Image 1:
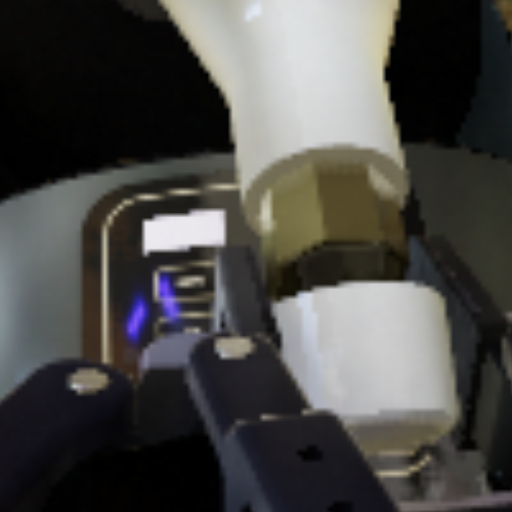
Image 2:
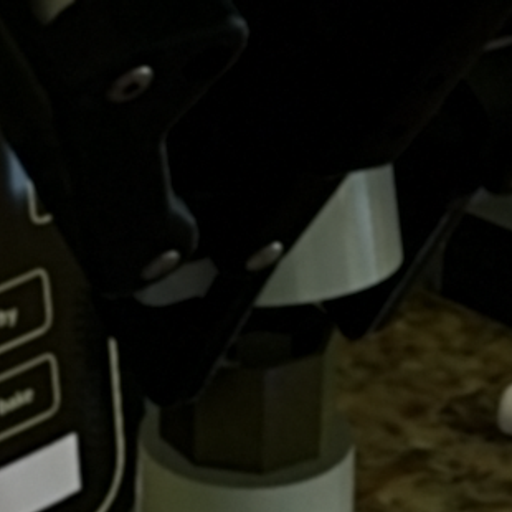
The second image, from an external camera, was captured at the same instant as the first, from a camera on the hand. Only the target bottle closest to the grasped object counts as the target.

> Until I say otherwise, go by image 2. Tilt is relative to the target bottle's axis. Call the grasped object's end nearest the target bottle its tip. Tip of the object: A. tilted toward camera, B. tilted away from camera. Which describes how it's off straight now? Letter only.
A

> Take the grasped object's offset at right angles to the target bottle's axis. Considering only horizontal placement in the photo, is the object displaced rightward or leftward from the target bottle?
It's displaced rightward.

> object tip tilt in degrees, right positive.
8

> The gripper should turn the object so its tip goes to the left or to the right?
So the tip goes to the left.

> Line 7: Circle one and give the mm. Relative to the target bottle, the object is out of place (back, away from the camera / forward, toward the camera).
Forward, toward the camera, 5.0 mm
